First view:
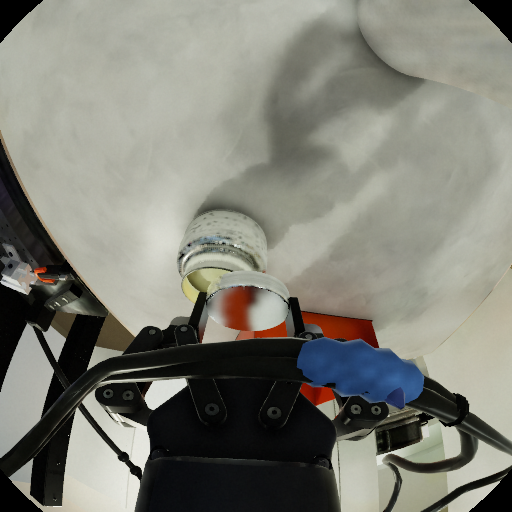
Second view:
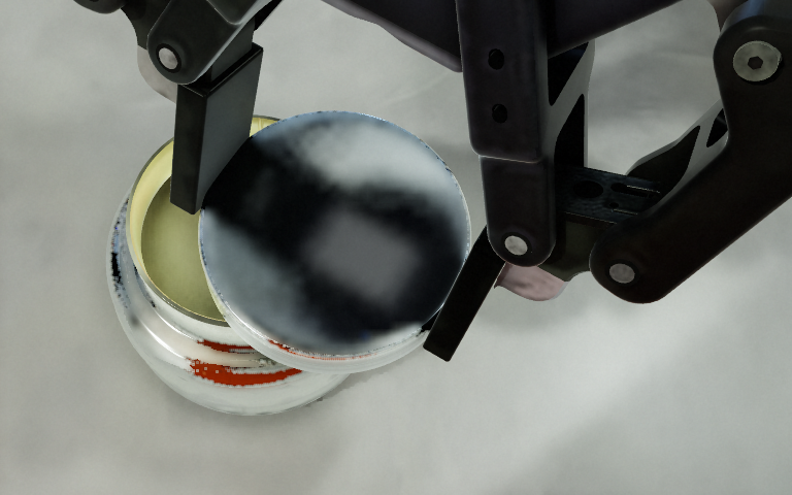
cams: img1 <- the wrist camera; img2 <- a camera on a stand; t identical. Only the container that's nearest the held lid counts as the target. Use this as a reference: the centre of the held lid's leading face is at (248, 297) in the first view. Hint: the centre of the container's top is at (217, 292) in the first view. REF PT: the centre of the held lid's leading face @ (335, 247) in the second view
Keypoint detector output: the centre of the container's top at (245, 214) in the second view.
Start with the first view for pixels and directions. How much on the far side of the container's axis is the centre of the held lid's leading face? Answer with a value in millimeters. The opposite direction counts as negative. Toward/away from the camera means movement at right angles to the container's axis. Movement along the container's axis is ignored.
-4
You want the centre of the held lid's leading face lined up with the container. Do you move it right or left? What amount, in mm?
24 mm left
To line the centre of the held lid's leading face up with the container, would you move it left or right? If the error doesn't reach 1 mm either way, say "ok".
left
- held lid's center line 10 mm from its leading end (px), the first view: (247, 308)
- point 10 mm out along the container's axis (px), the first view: (215, 303)
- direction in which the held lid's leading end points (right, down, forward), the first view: [0.03, -0.69, 0.72]
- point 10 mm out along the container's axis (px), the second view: (242, 197)
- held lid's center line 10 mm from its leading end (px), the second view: (336, 231)
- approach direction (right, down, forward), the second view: [-0.10, 0.37, 0.92]
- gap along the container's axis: 5 mm
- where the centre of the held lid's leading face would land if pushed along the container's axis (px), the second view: (335, 254)
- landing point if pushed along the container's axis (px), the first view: (248, 292)
